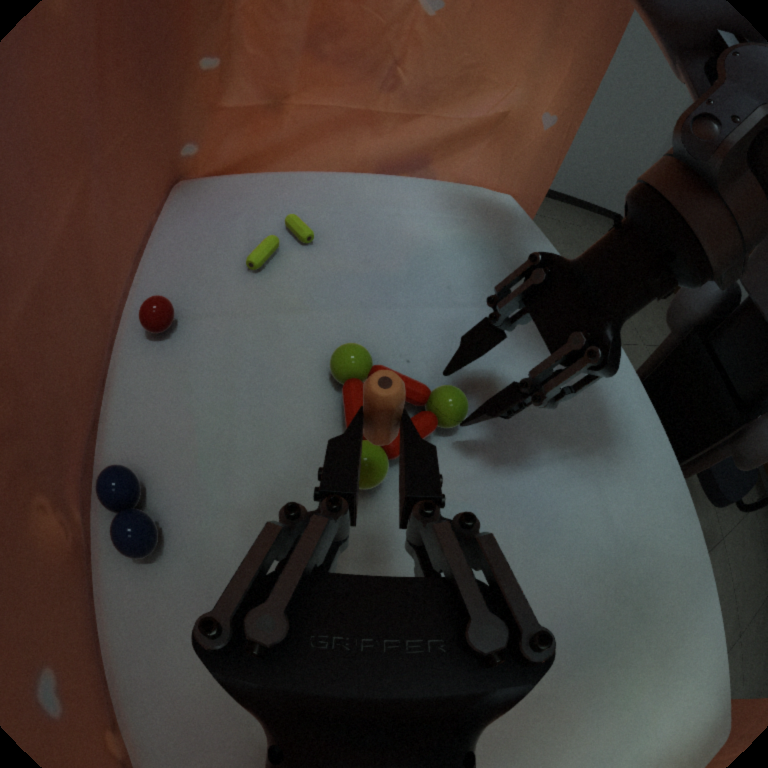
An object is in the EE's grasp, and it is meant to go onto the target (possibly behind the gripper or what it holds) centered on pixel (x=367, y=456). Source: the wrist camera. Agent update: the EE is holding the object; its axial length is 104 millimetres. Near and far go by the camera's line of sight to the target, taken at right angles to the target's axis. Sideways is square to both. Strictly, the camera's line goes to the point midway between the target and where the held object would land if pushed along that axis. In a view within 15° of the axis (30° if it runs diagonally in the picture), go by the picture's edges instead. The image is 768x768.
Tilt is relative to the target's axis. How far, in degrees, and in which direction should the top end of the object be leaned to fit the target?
8° to the right
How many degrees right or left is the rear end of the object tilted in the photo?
8° left.
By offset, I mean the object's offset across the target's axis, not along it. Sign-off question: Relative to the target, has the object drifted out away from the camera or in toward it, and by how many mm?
In toward the camera, 3.0 mm
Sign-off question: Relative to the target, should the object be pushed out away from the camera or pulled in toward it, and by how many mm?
Out away from the camera, 3.0 mm
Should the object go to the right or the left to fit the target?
It should go to the left.
